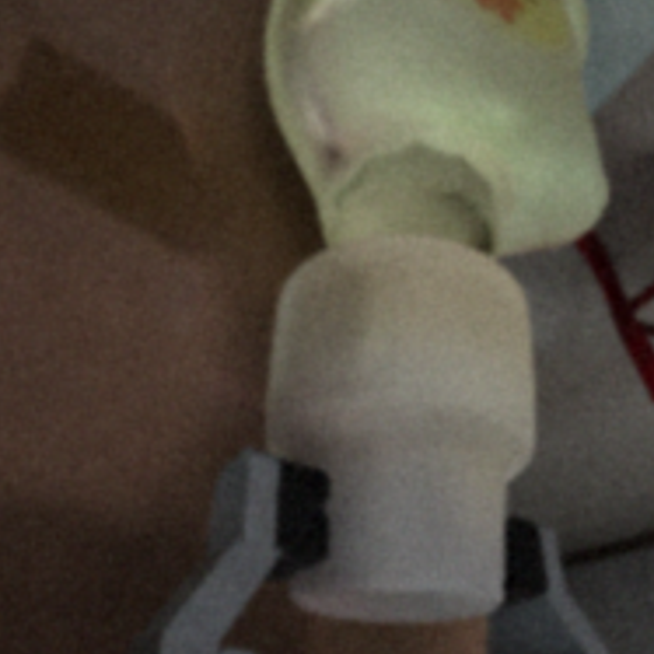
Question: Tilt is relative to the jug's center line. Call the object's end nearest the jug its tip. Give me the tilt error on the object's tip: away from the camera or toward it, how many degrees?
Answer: Away from the camera, 4°
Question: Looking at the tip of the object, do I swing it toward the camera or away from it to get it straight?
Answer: Toward
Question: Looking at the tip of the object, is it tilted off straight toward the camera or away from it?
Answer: Away
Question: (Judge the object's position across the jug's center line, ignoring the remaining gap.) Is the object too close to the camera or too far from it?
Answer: Too close
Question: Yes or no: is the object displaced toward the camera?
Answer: Yes
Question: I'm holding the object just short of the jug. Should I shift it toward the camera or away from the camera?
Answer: I should shift it away from the camera.
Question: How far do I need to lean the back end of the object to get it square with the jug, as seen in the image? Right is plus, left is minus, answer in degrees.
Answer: -4°
